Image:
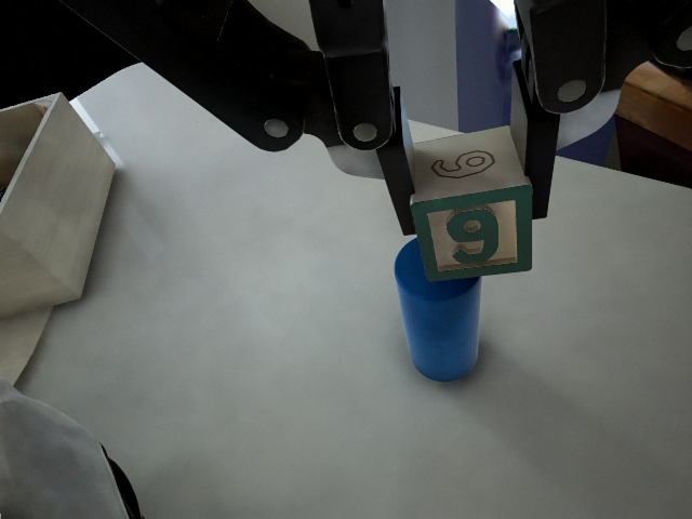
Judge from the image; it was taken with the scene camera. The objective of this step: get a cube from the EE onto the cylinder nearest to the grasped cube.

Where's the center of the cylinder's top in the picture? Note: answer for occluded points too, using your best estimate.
(436, 262)
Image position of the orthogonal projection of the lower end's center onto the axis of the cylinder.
(436, 250)
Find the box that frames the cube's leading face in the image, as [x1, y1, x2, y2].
[425, 206, 532, 282]
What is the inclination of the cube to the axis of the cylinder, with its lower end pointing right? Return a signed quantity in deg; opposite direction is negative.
5
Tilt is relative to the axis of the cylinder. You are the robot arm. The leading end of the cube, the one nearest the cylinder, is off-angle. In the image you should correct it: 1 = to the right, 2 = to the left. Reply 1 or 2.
2
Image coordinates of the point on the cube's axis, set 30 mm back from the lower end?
(464, 162)
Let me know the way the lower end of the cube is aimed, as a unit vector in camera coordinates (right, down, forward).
[0.27, 0.71, 0.66]
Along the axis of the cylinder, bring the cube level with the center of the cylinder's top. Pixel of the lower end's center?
(472, 254)
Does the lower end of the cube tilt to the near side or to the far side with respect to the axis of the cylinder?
near side
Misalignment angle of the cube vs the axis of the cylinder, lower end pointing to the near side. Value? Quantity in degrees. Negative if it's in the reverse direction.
6
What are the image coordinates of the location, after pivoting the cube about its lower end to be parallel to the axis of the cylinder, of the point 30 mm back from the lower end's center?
(475, 168)
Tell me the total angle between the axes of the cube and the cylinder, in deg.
8°
